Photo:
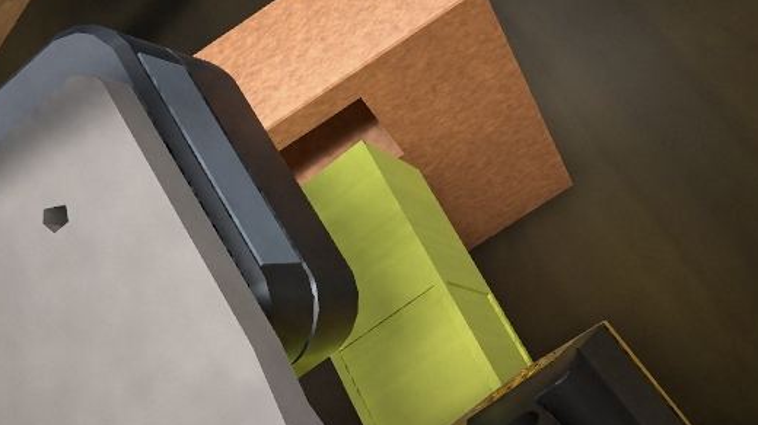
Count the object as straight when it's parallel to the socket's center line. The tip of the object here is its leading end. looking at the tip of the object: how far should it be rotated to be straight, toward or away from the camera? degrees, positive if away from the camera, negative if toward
+7.8°
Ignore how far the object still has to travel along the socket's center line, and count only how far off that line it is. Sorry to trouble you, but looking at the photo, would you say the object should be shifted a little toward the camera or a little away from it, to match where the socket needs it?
away
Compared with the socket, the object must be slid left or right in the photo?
Right
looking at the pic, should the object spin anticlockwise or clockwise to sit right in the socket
clockwise
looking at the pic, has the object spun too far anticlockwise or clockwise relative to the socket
anticlockwise
